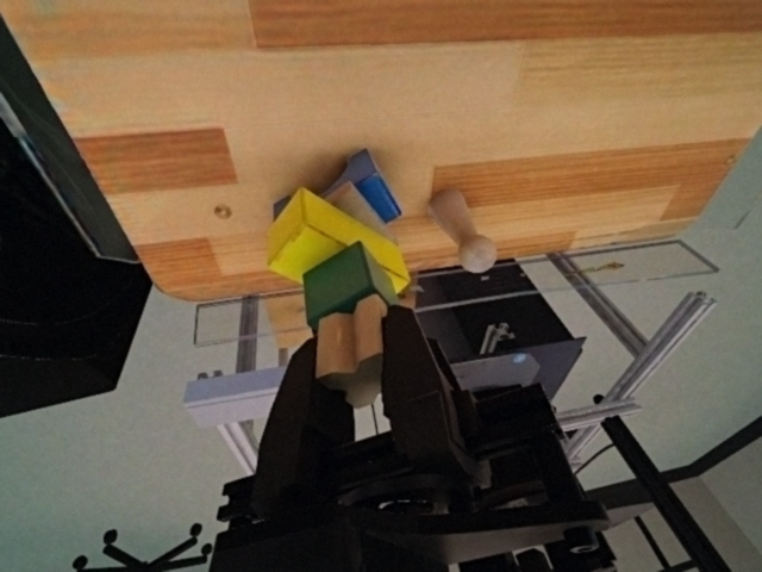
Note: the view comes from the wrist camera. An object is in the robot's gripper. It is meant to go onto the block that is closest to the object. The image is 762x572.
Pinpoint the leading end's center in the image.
[364, 325]

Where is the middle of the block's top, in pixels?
[359, 326]

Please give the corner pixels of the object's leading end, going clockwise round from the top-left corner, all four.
[317, 319], [376, 292], [409, 330], [355, 353]

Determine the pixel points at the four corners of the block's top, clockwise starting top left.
[305, 325], [373, 286], [408, 327], [347, 359]

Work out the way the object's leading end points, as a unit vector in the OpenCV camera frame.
[-0.06, -0.69, 0.72]

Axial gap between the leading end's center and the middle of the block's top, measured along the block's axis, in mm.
3 mm

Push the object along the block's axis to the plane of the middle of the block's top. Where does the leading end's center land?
[363, 318]

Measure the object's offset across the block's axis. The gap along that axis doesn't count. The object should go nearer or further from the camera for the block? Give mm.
Further, 4 mm.

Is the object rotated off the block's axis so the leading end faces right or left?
right

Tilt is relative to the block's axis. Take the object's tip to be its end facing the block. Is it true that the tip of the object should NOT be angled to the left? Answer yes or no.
no

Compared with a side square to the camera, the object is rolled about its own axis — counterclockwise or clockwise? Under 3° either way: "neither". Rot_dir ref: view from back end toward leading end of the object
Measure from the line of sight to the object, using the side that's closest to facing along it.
counterclockwise

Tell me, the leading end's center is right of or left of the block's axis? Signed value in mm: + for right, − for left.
+2

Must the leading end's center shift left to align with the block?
yes
